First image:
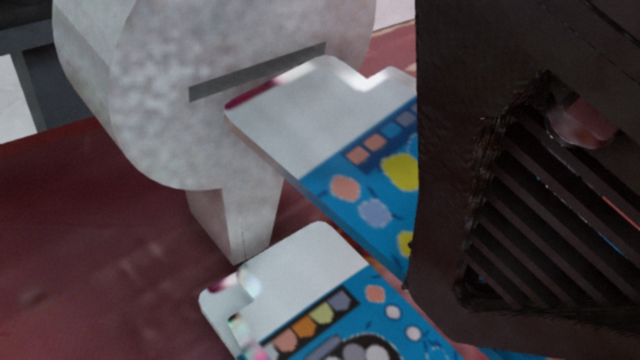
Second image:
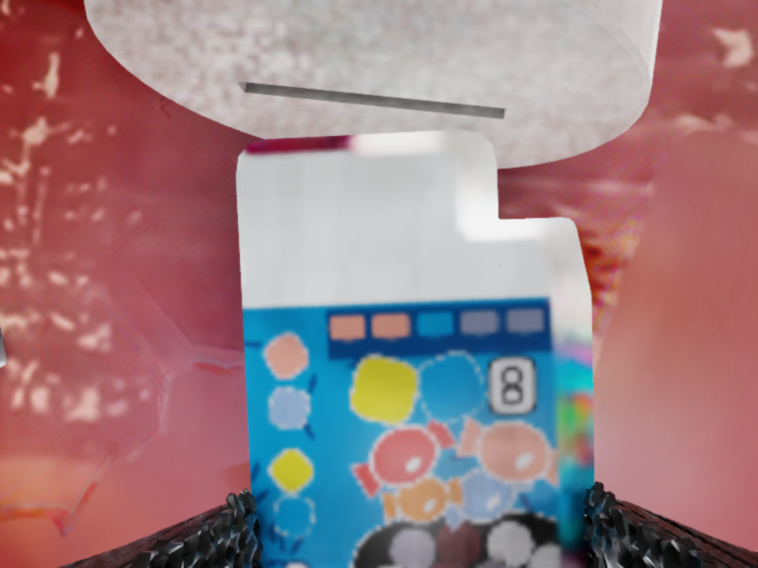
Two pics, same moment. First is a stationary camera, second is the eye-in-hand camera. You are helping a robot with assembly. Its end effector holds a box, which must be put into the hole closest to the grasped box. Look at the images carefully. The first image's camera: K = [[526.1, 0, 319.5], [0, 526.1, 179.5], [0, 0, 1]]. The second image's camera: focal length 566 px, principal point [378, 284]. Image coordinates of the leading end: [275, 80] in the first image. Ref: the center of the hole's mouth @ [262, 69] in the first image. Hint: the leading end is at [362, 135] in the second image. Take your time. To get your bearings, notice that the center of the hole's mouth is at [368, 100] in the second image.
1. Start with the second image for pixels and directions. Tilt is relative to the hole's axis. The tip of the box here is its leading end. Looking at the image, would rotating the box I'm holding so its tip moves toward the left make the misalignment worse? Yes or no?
Yes
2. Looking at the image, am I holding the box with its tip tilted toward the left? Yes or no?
Yes
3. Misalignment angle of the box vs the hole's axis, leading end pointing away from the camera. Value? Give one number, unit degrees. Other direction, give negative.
-5
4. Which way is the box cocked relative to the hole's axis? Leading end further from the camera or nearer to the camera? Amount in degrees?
Nearer, 5°
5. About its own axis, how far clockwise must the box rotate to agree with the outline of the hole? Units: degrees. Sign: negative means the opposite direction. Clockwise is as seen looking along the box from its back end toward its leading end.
-2
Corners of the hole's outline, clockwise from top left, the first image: [188, 87], [326, 40], [324, 55], [189, 102]
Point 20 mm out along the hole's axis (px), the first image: [306, 108]
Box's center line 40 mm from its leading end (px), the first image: [387, 170]
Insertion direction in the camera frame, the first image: [-0.63, -0.61, 0.48]
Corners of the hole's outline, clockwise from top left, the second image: [234, 80], [507, 108], [503, 119], [244, 92]
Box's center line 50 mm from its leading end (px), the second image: [374, 424]
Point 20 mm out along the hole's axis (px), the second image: [351, 215]
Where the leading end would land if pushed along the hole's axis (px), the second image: [367, 99]
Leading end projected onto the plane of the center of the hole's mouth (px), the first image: [262, 69]
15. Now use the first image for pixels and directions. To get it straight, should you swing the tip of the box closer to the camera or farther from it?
farther
